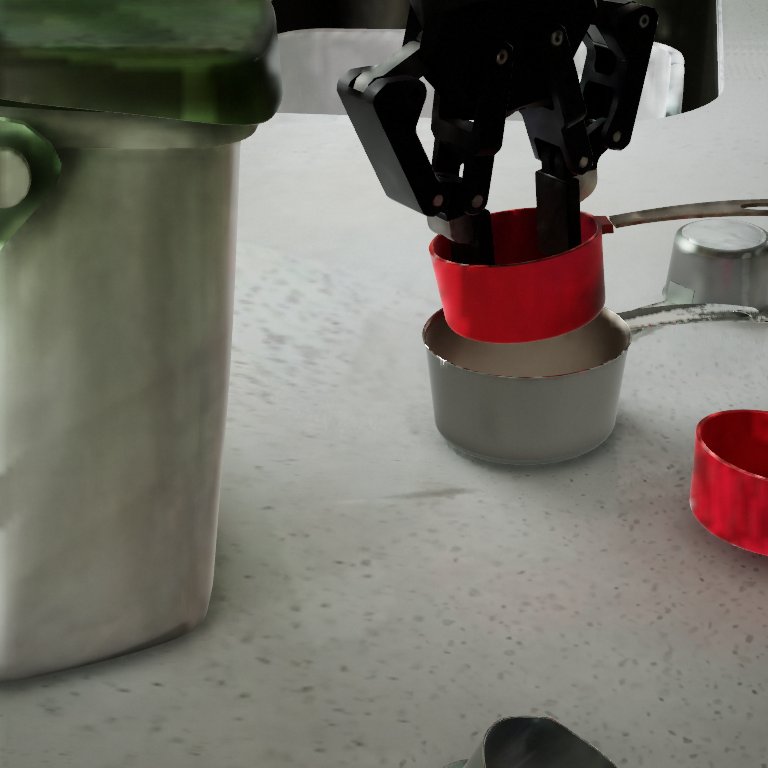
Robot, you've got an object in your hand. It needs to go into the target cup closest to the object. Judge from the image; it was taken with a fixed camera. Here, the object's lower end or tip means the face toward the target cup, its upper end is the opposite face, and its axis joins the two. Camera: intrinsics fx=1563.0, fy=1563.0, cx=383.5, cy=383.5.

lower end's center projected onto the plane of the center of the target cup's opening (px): (525, 331)
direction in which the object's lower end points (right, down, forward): [0.15, 0.91, 0.39]
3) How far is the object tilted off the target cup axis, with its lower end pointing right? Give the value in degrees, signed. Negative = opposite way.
8
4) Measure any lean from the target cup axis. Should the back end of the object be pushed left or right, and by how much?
Right, 8°
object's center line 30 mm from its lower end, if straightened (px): (527, 250)
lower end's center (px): (526, 315)
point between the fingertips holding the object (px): (518, 274)
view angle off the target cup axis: 64 deg
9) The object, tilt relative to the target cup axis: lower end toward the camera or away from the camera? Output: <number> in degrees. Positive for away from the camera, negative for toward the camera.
-4
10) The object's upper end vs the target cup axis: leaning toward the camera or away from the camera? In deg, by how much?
away, 4 deg
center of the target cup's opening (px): (526, 332)
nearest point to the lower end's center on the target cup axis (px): (526, 316)
